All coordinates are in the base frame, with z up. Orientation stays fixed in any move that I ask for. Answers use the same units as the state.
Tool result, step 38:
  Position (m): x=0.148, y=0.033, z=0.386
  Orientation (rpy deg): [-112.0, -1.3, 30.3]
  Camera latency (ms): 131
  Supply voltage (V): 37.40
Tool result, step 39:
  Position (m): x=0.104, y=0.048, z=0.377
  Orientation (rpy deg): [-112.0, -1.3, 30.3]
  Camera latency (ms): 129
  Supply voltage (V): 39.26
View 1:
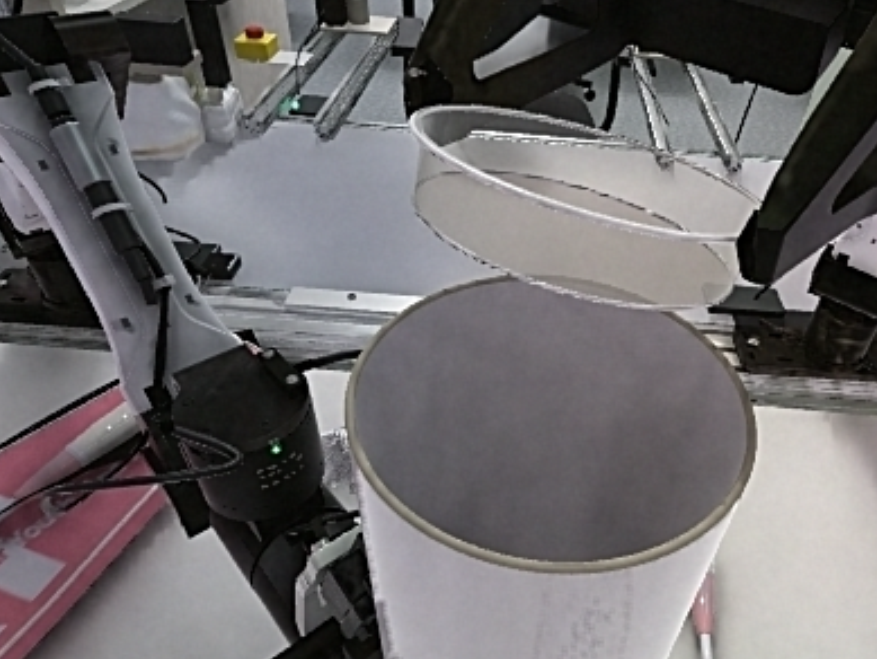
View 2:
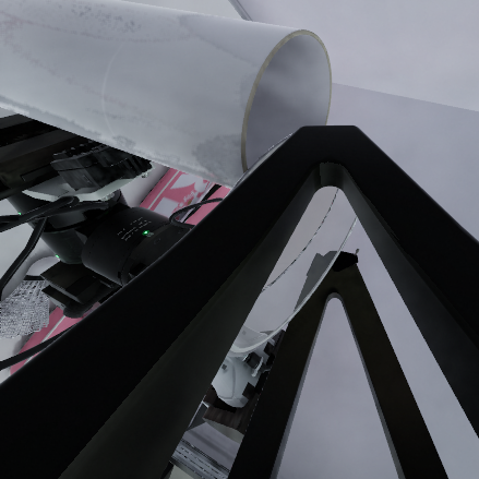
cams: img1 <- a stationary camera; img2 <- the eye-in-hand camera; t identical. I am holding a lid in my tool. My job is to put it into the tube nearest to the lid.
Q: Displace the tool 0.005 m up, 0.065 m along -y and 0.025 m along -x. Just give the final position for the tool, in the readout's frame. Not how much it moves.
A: x=0.079, y=-0.017, z=0.382
